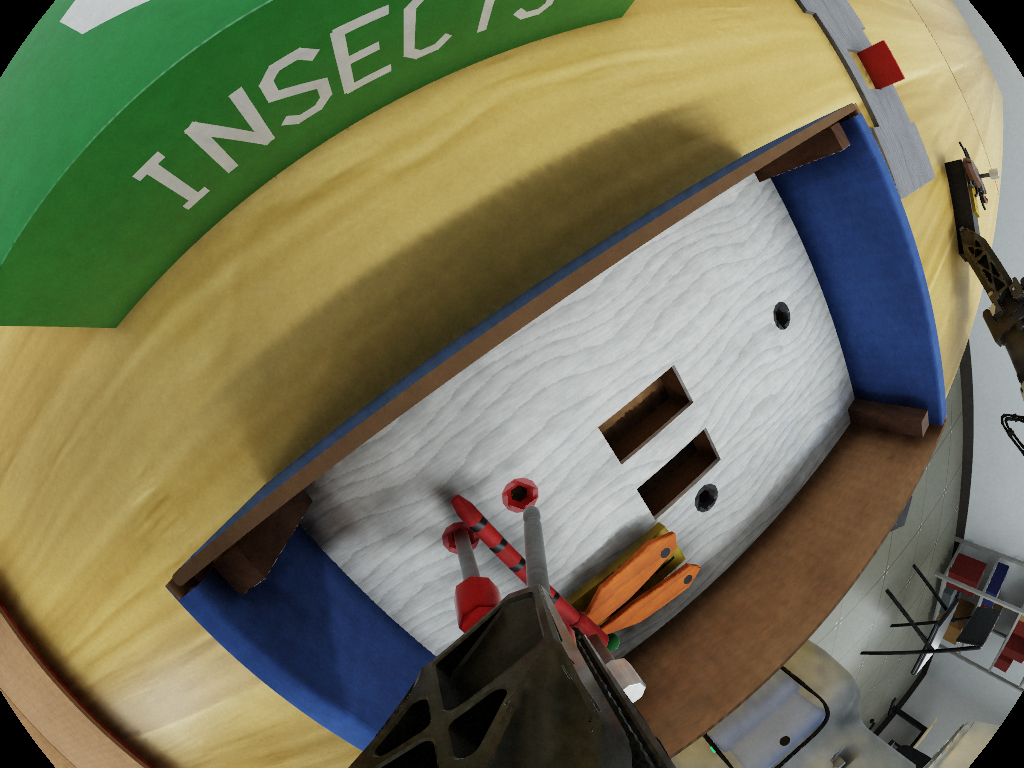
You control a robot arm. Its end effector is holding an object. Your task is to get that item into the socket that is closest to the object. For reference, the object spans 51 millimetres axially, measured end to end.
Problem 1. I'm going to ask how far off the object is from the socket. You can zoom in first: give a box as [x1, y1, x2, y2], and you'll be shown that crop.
[480, 440, 640, 600]
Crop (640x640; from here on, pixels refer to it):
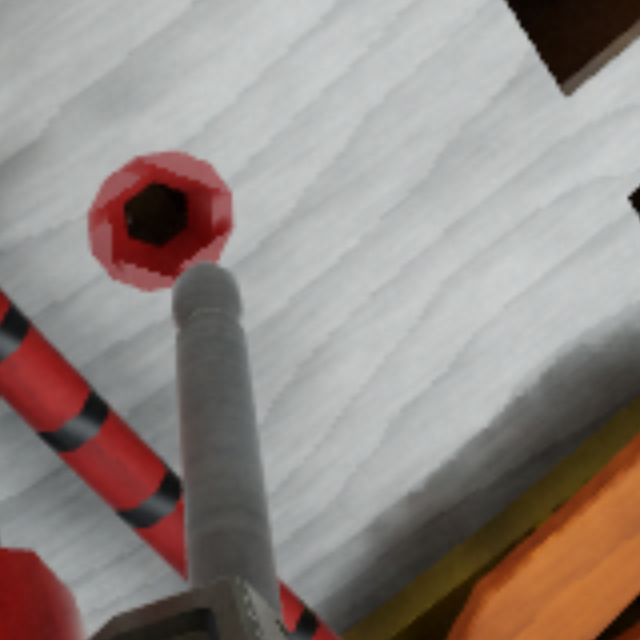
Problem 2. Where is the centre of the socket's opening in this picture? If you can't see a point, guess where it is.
[161, 222]
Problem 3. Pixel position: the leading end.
[203, 270]
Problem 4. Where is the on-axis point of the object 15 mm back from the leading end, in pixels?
[217, 416]
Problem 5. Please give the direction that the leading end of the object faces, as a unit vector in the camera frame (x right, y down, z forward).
[-0.01, -0.23, 0.97]
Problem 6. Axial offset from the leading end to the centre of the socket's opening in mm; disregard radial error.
13.2 mm
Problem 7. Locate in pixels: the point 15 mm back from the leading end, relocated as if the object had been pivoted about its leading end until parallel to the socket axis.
[280, 378]
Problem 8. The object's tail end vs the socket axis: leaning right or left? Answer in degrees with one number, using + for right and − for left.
-12
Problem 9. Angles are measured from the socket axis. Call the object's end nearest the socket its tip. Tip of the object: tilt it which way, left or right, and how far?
12° to the left
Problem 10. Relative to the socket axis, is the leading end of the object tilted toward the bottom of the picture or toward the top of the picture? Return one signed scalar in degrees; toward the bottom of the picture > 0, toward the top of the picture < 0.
-8
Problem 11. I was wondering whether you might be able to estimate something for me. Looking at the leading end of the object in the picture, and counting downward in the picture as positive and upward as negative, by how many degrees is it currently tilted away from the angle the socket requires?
-8°
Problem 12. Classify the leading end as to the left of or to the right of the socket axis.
left
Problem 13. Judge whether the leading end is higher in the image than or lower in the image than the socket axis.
higher
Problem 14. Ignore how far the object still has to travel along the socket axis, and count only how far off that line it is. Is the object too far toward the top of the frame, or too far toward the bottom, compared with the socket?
Too far toward the top
